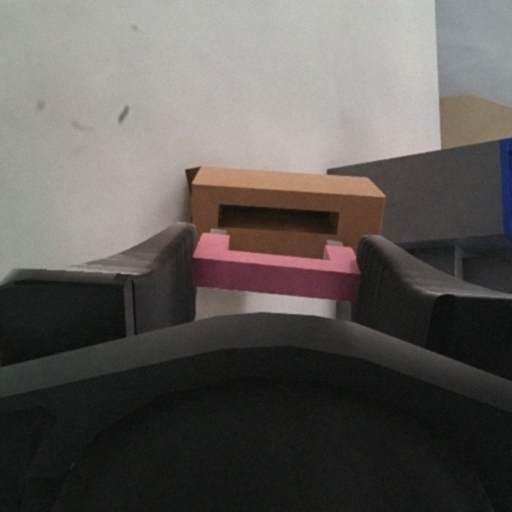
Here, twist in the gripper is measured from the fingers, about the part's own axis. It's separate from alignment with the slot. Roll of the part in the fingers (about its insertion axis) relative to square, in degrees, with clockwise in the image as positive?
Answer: 3°

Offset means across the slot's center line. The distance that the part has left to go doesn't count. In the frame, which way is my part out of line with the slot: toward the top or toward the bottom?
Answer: top

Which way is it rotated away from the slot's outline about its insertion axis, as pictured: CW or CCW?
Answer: CW

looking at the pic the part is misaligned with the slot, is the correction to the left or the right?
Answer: to the right
